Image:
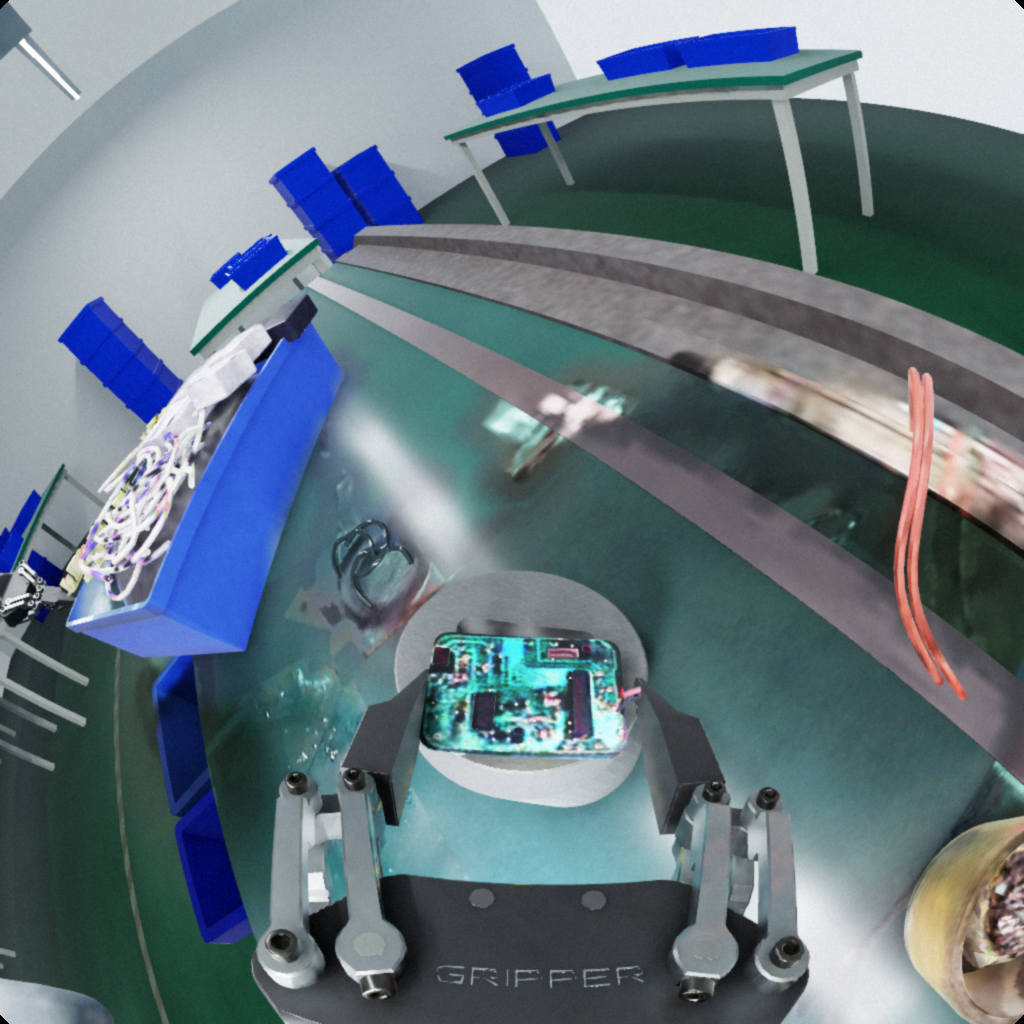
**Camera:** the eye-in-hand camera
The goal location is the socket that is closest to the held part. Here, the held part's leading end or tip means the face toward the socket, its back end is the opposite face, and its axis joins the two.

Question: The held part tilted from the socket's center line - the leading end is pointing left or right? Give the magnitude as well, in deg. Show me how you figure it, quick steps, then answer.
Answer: Leading end at [525, 722]
20 mm back along its center line: [528, 698]
If it were straight, that would be at [529, 692]
The difference has a component of 0.1 px left
At about 3.16 px/mm, that's 0.1 / 3.16 = 0.0 mm
Its back end leans asin(0.0 / 20) = 0° that way
Answer: 0°
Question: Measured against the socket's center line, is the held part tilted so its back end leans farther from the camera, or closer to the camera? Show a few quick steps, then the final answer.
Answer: If it were straight, the held part would be seen about 29° from end-on
It's seen about 23° from end-on
Its back end leans 29 - 23 = 6° closer to the camera, so its leading end points farther from the camera
Answer: Closer
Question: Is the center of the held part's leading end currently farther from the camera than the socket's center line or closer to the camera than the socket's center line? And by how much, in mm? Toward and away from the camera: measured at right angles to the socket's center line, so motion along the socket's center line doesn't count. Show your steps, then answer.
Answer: Leading end at [525, 722], socket at [522, 656]
Gap along the axis ≈ 7.2 mm
Pushed straight in, it lands at [524, 732]
Its miss has a component of 75.1 px closer to the camera
Scale that way ≈ 2.16 px/mm
Offset = 75.1 / 2.16 = 34.8 mm
Answer: Closer, 34.8 mm
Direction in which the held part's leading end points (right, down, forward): [-0.02, 0.73, 0.68]
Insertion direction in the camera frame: [-0.03, 0.81, 0.59]
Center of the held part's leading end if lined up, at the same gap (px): [523, 645]
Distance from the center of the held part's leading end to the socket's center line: 35.0 mm
